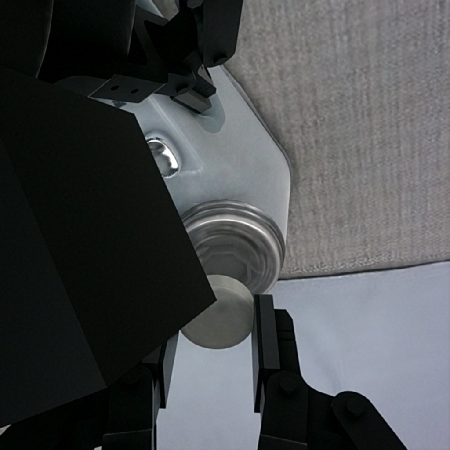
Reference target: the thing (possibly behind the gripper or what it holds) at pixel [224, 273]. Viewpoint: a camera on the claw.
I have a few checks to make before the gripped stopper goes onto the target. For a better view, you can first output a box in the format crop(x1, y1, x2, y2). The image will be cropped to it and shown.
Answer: crop(180, 230, 310, 360)
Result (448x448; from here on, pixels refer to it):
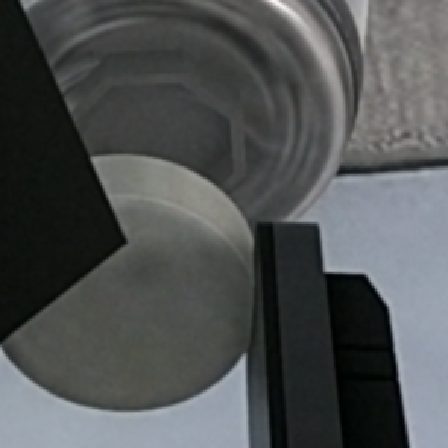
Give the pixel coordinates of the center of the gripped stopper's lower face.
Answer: [125, 264]
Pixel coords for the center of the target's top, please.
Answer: [152, 150]
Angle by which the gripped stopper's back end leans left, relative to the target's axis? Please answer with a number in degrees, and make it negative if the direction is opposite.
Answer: 0
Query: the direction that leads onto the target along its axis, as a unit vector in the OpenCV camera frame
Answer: [0.03, -0.49, 0.87]
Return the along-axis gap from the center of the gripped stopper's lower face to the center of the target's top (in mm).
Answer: 22.5
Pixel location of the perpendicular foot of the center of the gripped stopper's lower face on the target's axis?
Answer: [146, 265]
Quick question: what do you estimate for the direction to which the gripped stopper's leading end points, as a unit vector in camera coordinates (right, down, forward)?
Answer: [0.03, -0.45, 0.89]
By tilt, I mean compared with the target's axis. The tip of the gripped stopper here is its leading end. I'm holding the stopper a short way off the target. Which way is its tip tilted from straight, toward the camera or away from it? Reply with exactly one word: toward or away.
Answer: away
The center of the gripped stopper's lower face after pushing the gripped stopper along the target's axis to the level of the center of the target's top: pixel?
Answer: [133, 150]
